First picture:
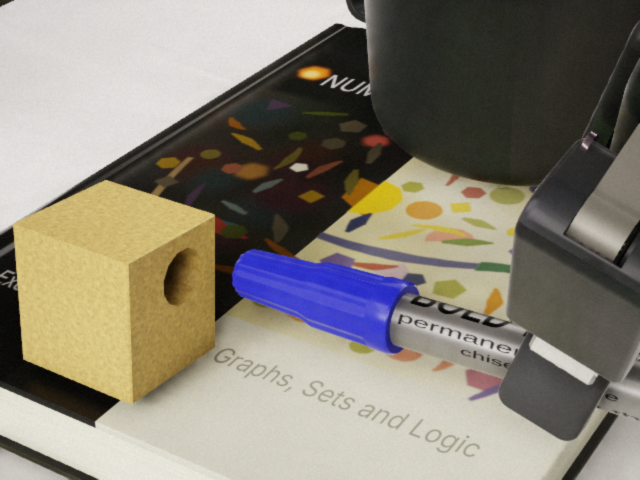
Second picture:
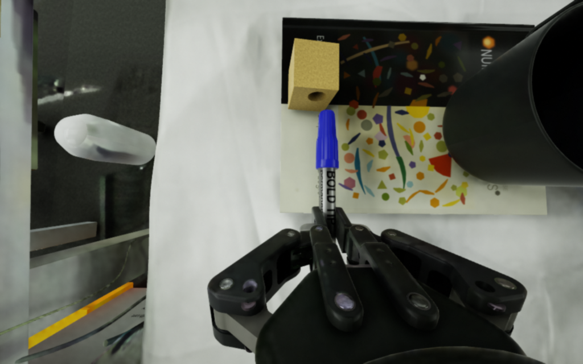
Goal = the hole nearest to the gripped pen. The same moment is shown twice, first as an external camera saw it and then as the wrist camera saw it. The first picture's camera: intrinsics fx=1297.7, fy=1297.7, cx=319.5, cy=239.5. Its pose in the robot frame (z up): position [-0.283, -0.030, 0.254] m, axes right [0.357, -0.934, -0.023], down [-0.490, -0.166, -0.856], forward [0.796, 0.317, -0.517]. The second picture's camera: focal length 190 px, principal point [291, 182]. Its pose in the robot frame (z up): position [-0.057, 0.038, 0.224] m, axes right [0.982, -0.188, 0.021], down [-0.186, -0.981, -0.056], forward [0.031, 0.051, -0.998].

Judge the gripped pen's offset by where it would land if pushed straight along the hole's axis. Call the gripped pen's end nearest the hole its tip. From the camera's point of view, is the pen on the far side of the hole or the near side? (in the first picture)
The far side
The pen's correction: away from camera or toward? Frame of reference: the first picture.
Toward the camera.
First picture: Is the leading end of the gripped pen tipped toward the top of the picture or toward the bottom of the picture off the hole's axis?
Down
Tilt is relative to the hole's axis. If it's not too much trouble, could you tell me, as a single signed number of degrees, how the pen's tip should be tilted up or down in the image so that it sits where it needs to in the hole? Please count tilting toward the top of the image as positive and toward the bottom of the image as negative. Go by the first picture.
+2°
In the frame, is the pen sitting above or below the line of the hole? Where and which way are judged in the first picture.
Above
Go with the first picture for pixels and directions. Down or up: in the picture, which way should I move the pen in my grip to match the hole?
down
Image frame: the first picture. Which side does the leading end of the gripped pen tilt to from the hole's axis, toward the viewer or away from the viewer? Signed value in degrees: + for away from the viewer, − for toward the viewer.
+1
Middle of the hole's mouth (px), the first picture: [182, 276]
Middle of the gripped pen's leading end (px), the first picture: [244, 271]
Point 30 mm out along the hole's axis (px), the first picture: [271, 308]
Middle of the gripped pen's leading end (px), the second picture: [326, 112]
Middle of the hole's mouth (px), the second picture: [316, 96]
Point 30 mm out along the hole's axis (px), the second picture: [316, 129]
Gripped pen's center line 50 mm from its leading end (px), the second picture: [327, 168]
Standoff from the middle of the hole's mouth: 15.1 mm
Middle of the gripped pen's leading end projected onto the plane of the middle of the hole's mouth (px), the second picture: [326, 95]
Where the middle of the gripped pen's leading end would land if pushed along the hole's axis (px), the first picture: [200, 256]
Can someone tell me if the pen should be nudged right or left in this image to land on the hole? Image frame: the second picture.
It should be nudged left.
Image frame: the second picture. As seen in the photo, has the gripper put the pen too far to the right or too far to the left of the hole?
It has put it too far to the right.
